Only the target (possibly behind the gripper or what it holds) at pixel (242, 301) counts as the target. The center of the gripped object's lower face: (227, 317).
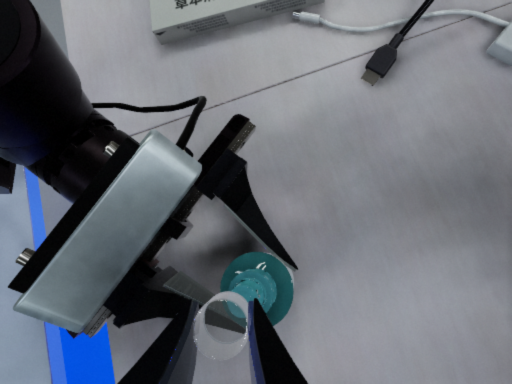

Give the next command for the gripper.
Tilt the gripped object's back end 9 degrees left and 3 degrees down in the image, pivoting on its leading end. Shift the gripped object 4.4 mm right and 4.5 mm up in the image. Then guide it straight on.
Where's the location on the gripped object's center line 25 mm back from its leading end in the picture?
(220, 328)
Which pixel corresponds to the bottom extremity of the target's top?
(242, 318)
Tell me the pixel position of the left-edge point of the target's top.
(226, 301)
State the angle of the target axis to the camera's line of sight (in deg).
14 degrees
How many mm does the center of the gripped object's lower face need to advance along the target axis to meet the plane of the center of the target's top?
Hard to tell when looking along the axis: roughly 7 to 22 mm. A side view would settle it.
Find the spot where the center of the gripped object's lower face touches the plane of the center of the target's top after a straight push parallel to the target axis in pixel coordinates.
(232, 312)
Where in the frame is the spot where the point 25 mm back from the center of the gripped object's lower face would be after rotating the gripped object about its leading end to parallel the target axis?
(209, 333)
